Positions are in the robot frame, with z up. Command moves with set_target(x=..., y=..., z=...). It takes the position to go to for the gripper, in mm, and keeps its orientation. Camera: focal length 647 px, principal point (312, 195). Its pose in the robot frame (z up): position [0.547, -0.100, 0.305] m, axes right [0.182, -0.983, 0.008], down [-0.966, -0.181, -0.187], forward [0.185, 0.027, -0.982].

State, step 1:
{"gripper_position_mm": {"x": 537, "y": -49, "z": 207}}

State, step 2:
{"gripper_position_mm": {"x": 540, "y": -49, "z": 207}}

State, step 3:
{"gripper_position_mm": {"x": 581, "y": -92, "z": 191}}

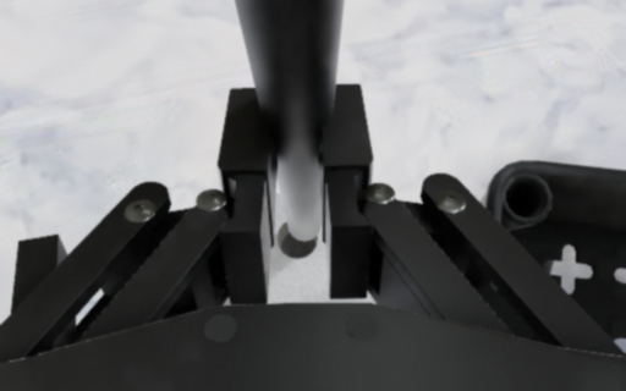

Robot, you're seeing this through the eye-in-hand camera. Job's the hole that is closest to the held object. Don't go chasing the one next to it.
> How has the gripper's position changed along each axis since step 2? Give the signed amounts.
{"x": 41, "y": -43, "z": -16}
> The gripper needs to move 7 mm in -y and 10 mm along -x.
set_target(x=571, y=-99, z=191)
